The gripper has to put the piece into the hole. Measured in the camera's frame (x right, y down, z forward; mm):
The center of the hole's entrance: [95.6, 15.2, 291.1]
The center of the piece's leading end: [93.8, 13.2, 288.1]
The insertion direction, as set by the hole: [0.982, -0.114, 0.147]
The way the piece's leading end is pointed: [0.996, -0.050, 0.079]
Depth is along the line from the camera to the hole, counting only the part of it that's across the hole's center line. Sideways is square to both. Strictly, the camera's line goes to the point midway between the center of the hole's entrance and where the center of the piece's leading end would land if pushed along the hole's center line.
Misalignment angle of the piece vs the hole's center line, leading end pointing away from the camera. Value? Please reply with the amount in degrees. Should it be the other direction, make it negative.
-4
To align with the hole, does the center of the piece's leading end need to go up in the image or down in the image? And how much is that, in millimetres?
2.0 mm down
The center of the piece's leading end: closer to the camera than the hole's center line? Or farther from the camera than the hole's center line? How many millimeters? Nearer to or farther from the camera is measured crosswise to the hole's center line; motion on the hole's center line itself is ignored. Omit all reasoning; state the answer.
2.9 mm closer
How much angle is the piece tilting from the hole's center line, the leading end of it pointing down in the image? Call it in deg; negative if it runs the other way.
4
